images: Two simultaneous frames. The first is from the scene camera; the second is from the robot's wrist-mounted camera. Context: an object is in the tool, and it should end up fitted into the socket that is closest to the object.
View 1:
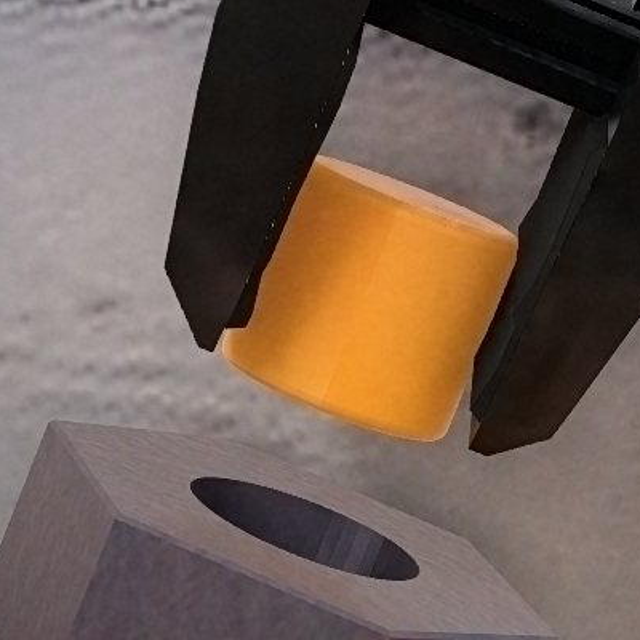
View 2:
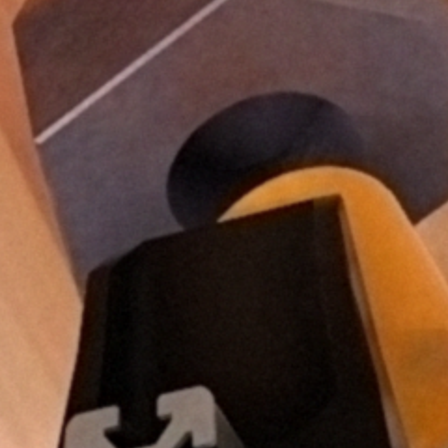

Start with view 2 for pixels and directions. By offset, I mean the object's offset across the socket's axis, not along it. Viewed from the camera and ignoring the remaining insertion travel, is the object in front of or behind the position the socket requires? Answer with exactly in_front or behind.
in_front
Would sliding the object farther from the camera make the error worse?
No
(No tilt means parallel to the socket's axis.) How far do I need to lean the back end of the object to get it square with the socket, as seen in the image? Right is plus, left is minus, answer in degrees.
-2.8°
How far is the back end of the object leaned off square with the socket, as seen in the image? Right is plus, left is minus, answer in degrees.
2.8°
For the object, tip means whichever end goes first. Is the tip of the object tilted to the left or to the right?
The tip is tilted to the left.
